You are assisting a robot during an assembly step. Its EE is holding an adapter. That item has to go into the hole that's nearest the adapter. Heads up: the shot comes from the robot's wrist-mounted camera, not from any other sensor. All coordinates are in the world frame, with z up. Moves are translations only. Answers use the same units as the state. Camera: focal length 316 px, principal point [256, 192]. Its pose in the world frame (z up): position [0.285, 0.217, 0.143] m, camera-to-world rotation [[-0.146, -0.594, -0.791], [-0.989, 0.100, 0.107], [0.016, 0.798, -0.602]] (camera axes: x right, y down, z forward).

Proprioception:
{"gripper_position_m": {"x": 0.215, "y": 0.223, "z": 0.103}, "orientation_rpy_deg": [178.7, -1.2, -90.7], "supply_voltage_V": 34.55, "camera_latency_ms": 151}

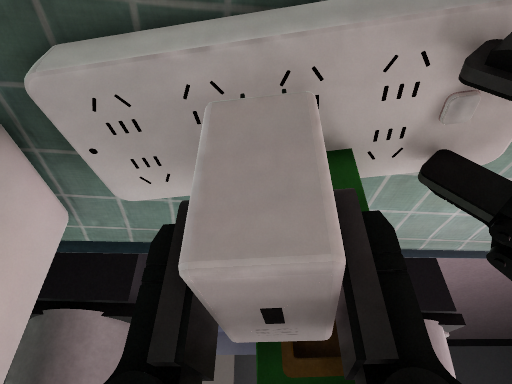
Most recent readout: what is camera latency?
151 ms
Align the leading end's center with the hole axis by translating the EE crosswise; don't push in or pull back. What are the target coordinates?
{"x": 0.215, "y": 0.207, "z": 0.102}
